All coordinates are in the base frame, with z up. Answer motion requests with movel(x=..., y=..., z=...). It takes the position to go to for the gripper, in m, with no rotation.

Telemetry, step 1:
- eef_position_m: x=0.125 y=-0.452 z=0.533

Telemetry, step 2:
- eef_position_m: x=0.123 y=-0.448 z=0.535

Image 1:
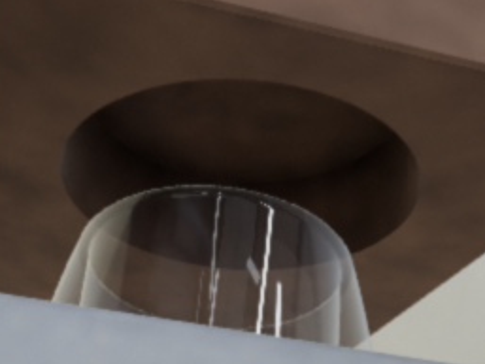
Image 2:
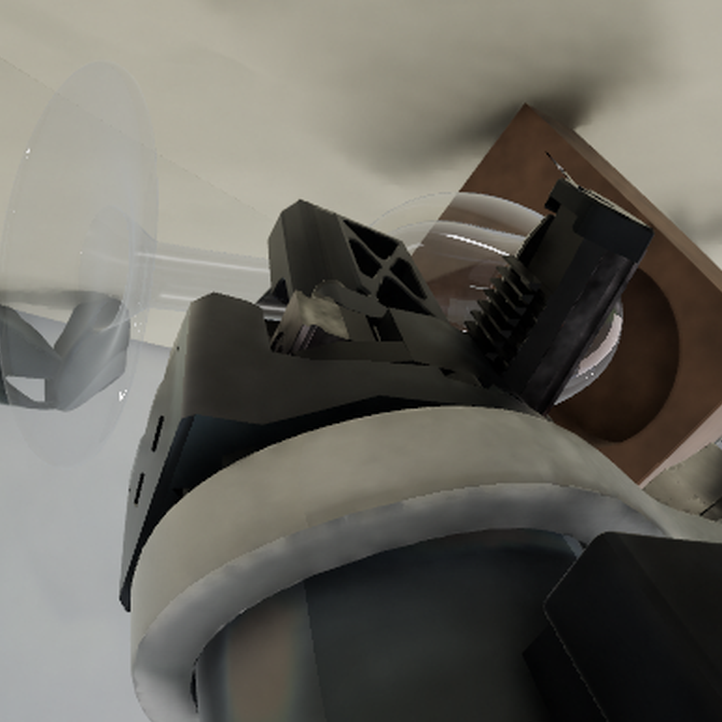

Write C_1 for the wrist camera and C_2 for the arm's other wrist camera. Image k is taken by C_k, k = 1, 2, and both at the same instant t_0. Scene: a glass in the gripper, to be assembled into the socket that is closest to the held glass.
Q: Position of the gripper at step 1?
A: x=0.125 y=-0.452 z=0.533
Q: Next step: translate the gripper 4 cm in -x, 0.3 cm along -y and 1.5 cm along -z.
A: movel(x=0.083, y=-0.451, z=0.520)
